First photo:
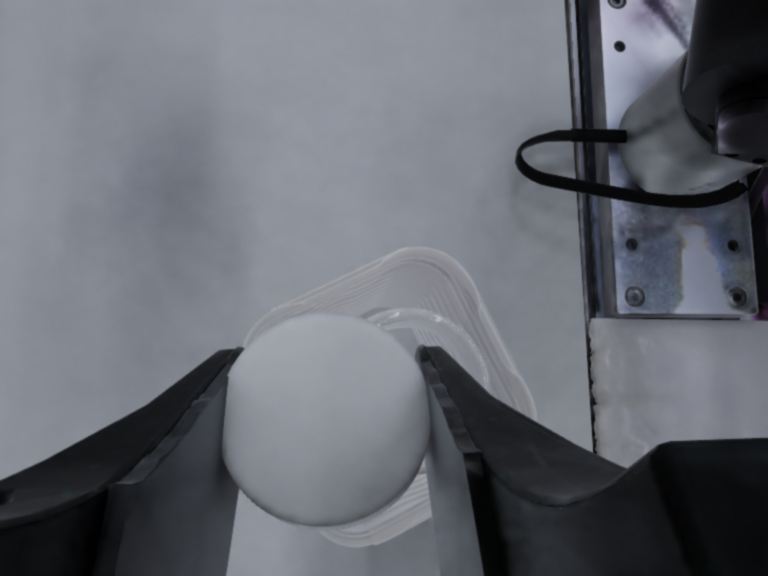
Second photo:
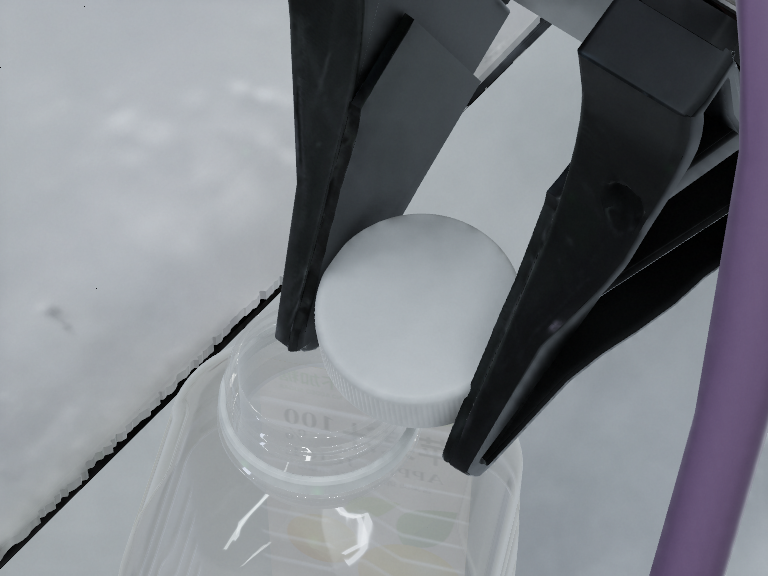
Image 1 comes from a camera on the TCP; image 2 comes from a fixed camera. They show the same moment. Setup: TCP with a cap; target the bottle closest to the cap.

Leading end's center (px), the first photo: [328, 424]
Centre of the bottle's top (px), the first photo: [415, 388]
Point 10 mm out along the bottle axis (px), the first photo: [421, 388]
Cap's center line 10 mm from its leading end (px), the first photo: [324, 414]
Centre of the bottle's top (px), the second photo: [318, 364]
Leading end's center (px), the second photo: [422, 331]
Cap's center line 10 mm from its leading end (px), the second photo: [419, 310]
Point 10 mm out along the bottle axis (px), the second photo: [317, 335]
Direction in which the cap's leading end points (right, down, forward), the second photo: [0.08, 0.41, 0.91]
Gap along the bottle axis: 21 mm
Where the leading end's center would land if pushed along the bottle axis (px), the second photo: [420, 394]
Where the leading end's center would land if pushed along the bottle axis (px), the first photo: [327, 421]
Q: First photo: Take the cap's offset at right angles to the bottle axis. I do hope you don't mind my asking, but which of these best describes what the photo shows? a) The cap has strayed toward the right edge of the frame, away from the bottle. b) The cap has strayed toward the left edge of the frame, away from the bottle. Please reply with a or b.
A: b
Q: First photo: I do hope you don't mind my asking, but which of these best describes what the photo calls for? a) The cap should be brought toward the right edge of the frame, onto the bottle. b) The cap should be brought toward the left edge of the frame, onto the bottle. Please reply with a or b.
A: a
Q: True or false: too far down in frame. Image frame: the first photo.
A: True
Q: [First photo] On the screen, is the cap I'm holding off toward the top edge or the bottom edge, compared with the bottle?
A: bottom
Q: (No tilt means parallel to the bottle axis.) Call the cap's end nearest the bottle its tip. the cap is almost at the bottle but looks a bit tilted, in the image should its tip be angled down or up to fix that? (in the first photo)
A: its tip should be angled up.
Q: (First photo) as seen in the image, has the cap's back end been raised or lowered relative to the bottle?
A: it's been raised.
